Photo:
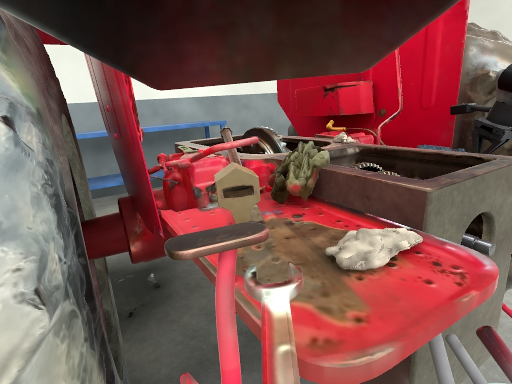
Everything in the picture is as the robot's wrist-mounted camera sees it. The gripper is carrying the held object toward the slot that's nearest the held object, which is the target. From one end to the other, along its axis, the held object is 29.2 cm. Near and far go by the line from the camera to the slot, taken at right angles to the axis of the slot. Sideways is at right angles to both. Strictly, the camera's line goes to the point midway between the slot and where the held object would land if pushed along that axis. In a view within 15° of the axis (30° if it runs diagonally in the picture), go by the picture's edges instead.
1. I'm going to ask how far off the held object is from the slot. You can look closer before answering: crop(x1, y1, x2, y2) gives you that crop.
crop(150, 120, 410, 380)
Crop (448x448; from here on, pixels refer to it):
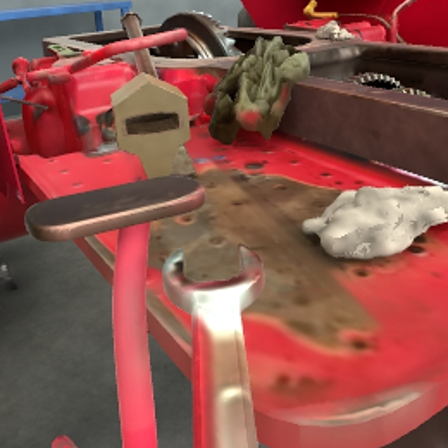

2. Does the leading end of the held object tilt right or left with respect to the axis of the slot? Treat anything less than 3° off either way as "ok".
Right

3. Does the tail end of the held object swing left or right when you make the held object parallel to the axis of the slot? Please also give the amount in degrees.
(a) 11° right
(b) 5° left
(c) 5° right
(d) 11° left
a

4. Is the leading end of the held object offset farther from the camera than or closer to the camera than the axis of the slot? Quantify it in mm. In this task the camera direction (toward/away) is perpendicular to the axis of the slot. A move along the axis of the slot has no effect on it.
Closer, 4.7 mm

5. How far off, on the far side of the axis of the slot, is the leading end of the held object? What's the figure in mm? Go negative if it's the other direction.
-4.7

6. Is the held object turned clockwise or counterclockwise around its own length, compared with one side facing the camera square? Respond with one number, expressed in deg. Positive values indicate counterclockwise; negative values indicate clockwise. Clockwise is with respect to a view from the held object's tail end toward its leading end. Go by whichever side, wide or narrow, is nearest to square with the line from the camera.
1

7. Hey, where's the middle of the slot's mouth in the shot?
(152, 123)

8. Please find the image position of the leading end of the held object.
(211, 252)

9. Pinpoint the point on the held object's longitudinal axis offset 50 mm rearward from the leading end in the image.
(218, 349)

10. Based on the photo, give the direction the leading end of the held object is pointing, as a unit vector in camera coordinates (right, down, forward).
[0.02, -0.30, 0.95]

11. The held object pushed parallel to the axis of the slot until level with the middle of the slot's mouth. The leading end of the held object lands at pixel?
(149, 118)

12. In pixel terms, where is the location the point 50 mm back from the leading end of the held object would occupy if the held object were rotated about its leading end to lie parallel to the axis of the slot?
(253, 341)
